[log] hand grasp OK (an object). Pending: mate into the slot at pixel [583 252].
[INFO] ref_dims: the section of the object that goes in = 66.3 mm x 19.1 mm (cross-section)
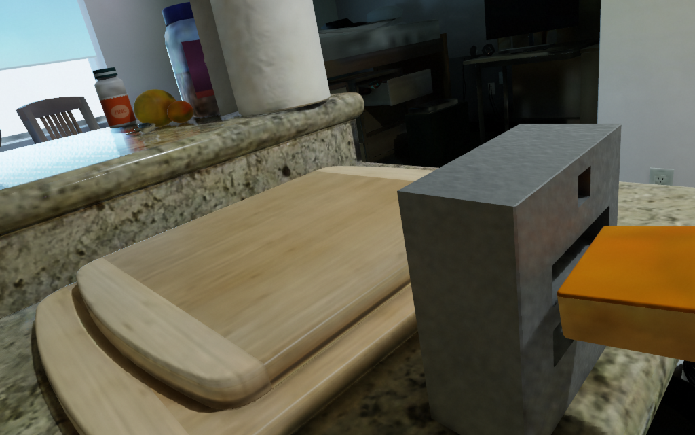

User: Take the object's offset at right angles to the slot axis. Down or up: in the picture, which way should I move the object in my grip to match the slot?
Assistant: up
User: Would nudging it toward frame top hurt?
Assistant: No
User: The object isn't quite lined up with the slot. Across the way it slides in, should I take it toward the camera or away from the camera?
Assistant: away
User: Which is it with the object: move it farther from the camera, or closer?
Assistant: Move it farther from the camera, 21 mm.
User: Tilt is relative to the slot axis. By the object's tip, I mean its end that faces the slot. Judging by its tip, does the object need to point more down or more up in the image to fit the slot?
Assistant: up
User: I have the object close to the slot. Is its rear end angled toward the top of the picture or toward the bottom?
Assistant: Top
